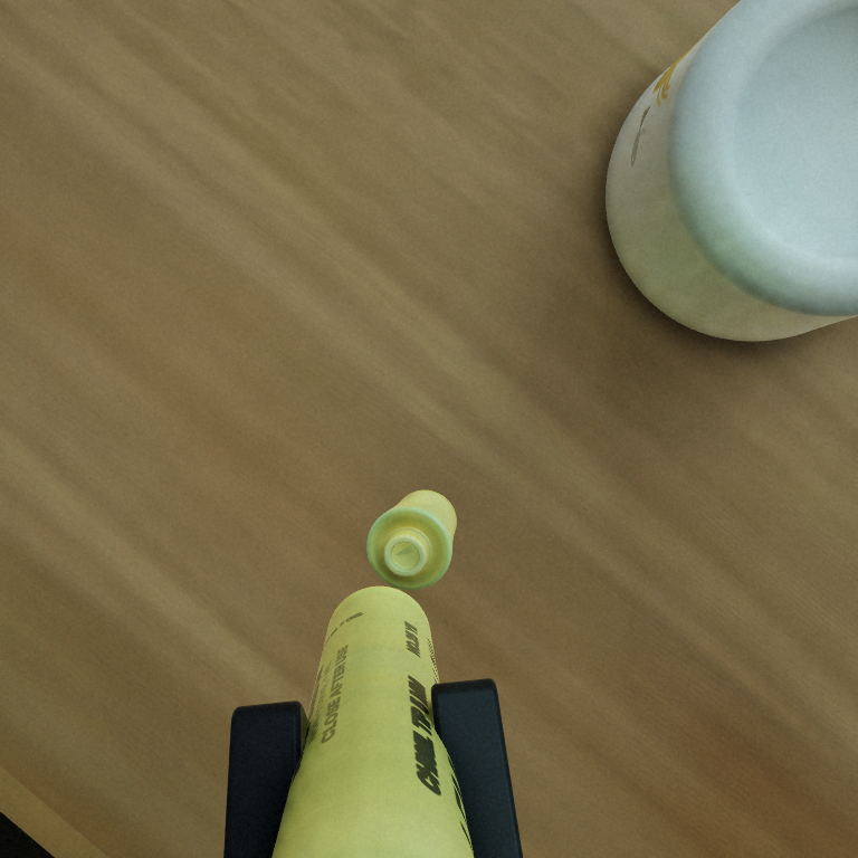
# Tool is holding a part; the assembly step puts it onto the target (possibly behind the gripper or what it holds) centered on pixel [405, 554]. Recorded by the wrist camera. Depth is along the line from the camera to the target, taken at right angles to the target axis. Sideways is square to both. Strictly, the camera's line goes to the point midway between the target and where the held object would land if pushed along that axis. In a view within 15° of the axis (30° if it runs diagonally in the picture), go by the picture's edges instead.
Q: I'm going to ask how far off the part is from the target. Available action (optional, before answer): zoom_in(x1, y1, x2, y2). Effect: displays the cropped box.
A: zoom_in(240, 490, 480, 730)
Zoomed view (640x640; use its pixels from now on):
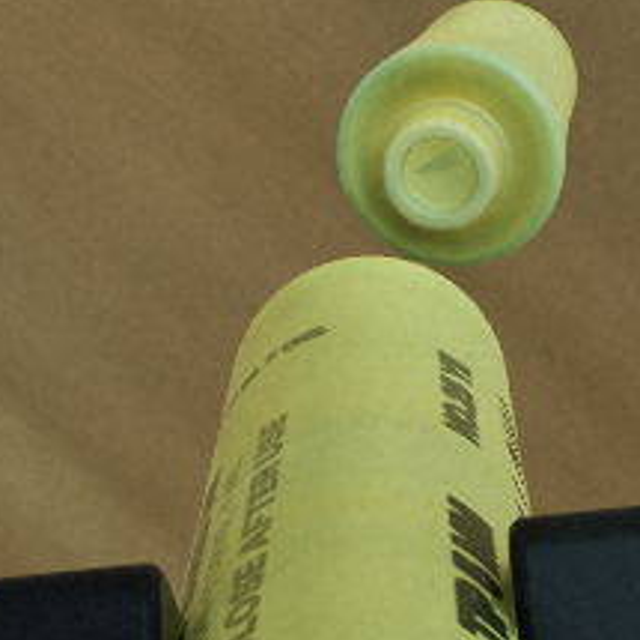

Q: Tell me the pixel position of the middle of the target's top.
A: (441, 170)

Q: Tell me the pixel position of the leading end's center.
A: (369, 389)

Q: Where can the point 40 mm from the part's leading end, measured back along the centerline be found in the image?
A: (365, 596)

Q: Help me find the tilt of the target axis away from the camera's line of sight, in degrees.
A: 20 degrees

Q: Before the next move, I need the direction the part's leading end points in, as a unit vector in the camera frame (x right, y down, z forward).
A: [-0.05, 0.00, 1.00]

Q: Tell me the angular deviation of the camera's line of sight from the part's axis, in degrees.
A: 14 degrees

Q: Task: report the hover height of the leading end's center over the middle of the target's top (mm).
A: 28.4 mm

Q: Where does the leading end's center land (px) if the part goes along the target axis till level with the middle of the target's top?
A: (442, 248)

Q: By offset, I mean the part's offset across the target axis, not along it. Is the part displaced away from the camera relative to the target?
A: Yes

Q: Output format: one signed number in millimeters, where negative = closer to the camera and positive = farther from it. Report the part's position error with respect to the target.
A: 5.6

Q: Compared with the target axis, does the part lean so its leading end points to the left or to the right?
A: Left

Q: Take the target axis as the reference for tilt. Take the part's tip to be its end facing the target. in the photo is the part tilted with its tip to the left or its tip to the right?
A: left

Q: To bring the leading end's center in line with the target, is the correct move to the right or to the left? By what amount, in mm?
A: Left, 3.1 mm

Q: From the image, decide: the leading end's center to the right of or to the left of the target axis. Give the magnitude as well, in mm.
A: Right, 3.1 mm

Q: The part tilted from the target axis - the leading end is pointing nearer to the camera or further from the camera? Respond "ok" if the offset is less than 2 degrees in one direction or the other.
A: Further

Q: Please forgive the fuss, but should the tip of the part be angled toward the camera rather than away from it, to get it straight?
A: Yes
